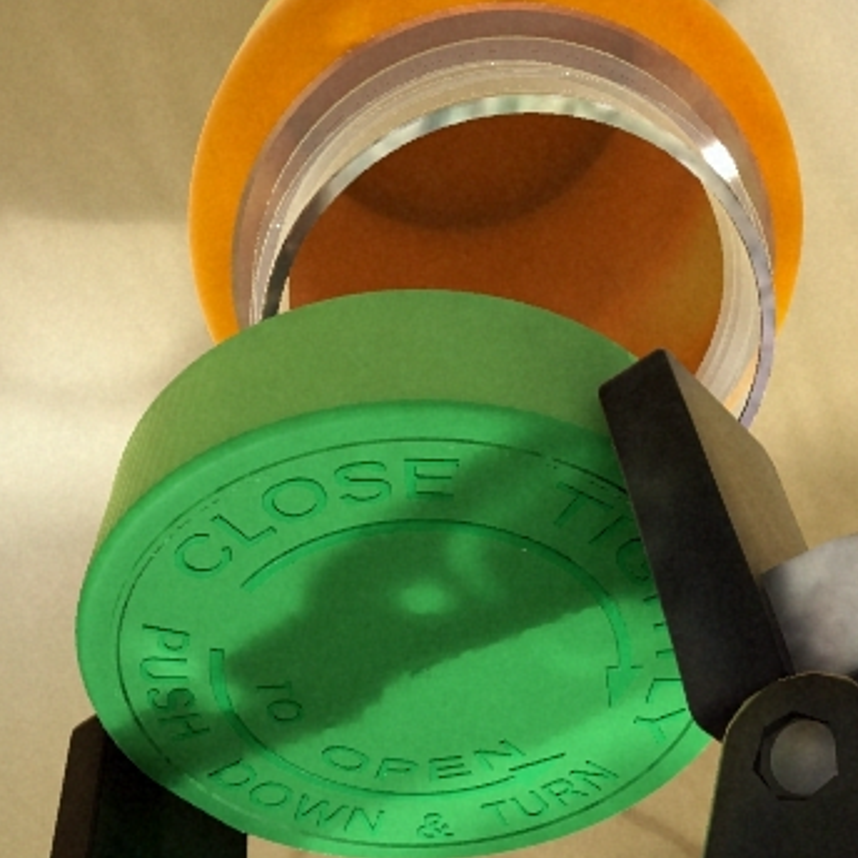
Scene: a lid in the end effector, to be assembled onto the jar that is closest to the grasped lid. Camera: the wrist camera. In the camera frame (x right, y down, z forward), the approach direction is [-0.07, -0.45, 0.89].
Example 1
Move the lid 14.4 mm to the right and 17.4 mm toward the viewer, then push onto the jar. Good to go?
No. Swing the lid's rear end 2° to the right and 10° toward the viewer, pivoting on its leading end. Then make that move, and push it straight on.
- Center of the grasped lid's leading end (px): (420, 549)
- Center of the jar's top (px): (521, 358)
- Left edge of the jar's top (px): (259, 389)
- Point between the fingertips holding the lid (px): (397, 548)
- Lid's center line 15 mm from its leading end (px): (420, 647)
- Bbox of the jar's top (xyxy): [257, 92, 776, 572]
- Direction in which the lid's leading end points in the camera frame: [-0.04, -0.60, 0.80]
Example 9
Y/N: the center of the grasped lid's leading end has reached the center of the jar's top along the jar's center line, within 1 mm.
No
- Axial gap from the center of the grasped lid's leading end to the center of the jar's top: 11.5 mm
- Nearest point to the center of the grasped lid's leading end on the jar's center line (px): (531, 402)
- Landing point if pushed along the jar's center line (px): (418, 497)
